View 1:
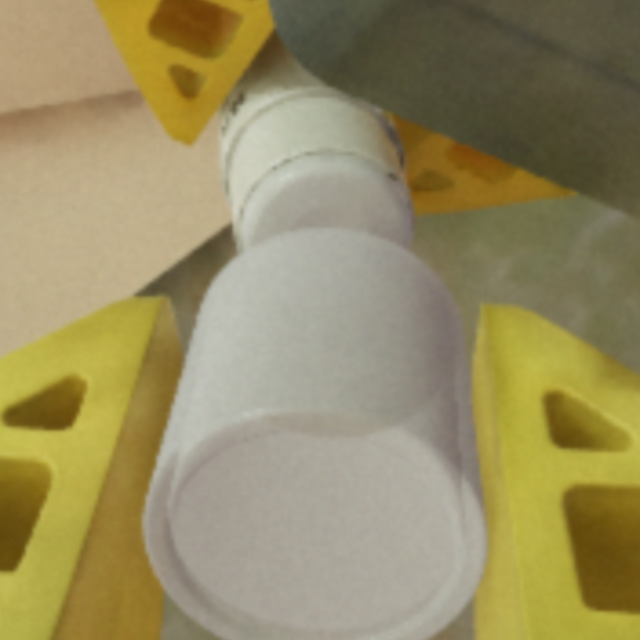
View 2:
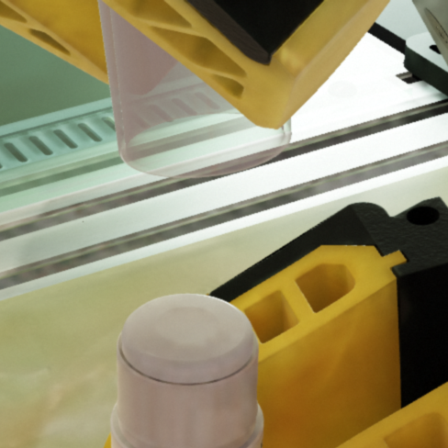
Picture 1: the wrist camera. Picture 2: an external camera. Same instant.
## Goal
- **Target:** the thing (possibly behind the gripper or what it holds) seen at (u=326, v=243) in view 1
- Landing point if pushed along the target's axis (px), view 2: [205, 303]

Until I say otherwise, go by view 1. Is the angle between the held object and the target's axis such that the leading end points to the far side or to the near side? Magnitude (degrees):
1 deg to the far side
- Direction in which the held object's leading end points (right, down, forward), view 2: [0.11, 0.82, 0.56]
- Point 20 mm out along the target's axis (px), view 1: [343, 342]

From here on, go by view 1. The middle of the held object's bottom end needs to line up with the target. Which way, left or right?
Right

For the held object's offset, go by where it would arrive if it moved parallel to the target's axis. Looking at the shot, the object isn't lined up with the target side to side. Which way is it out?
Left
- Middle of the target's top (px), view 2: [186, 324]
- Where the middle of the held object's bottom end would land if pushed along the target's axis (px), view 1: [308, 200]
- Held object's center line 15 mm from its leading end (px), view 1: [320, 445]
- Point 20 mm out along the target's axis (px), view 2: [185, 211]
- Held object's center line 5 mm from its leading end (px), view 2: [201, 111]

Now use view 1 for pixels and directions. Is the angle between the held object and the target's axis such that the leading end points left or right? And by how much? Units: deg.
8 deg right

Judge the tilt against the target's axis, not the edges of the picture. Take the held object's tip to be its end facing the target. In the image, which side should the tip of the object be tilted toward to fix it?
Left
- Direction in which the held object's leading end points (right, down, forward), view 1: [0.09, -0.42, 0.90]
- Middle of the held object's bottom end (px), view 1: [329, 340]

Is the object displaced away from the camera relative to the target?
No

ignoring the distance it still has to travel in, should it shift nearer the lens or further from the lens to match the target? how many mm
further from the lens, 6 mm
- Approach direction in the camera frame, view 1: [-0.04, -0.43, 0.90]
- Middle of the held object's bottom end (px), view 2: [204, 143]
